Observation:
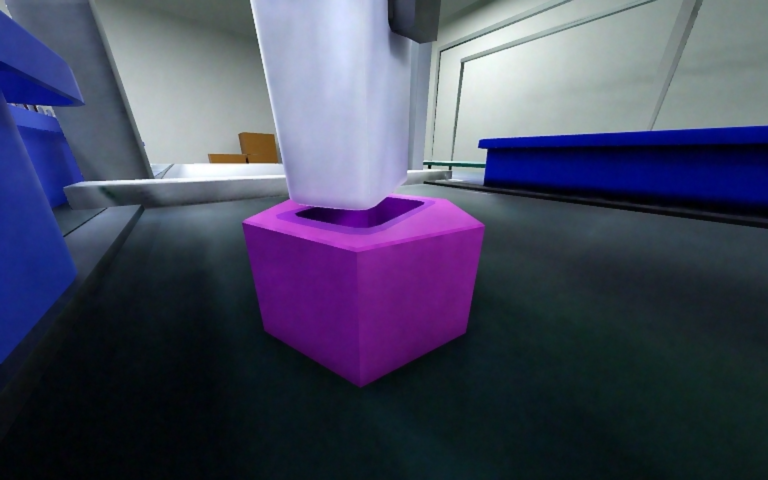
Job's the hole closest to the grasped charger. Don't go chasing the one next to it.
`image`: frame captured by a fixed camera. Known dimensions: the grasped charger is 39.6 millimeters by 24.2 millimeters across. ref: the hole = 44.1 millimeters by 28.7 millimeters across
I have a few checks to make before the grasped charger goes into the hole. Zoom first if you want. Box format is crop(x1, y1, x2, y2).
crop(170, 0, 540, 370)
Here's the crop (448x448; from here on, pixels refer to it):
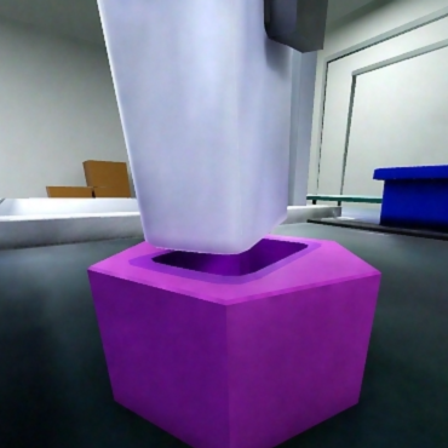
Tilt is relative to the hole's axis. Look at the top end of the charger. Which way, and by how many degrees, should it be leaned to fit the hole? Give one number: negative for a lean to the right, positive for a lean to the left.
-2.2°
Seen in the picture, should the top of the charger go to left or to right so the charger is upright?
right
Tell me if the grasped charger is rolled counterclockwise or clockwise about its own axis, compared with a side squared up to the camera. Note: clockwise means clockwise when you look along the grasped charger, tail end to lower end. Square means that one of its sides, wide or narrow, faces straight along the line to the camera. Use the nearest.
clockwise
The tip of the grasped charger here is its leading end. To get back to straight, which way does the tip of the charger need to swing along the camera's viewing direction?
Toward the camera
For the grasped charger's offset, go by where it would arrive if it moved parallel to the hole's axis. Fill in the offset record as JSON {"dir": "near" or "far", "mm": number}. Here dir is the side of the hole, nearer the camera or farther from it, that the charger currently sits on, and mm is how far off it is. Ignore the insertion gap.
{"dir": "near", "mm": 4.8}
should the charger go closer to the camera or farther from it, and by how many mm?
farther from the camera, 4.8 mm
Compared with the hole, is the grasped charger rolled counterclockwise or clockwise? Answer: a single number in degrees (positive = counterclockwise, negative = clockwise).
10.6
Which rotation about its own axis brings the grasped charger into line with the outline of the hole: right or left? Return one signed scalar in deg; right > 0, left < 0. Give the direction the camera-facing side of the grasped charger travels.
-10.6
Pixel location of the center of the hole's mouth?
[240, 250]
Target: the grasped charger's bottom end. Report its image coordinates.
[228, 230]
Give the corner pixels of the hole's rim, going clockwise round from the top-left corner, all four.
[140, 259], [240, 235], [314, 244], [239, 279]
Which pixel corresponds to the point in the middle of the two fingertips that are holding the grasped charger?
[223, 52]
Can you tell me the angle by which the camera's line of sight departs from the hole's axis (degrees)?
77.9
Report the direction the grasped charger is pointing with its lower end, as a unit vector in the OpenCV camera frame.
[0.01, 0.90, 0.44]
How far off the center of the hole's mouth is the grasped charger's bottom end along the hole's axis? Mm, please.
6.4 mm
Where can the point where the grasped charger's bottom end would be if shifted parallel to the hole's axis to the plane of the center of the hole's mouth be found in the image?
[228, 254]
